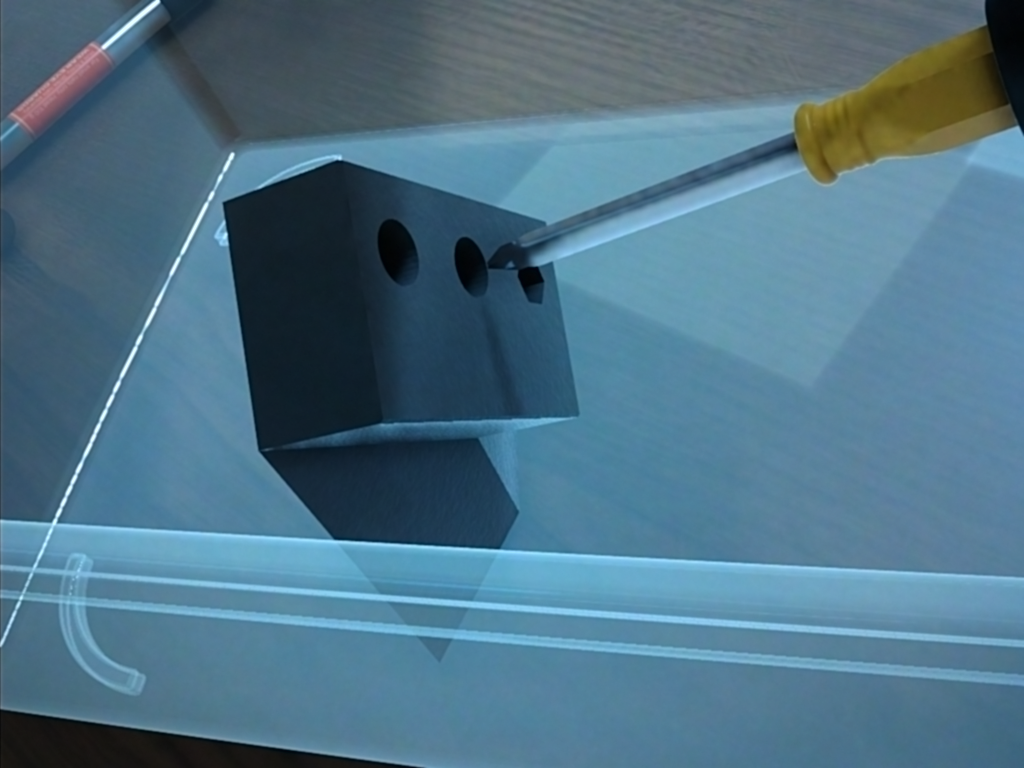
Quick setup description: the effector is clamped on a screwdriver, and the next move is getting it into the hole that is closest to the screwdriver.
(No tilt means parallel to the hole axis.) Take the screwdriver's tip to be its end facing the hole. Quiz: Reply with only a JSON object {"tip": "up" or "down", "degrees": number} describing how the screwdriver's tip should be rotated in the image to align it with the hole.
{"tip": "up", "degrees": 4}

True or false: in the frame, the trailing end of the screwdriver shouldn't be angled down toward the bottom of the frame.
False

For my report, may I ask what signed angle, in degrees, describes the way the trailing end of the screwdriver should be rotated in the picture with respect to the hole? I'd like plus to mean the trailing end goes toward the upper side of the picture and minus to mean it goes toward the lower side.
-4°

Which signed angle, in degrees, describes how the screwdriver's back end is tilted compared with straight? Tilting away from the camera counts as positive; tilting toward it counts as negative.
-4°
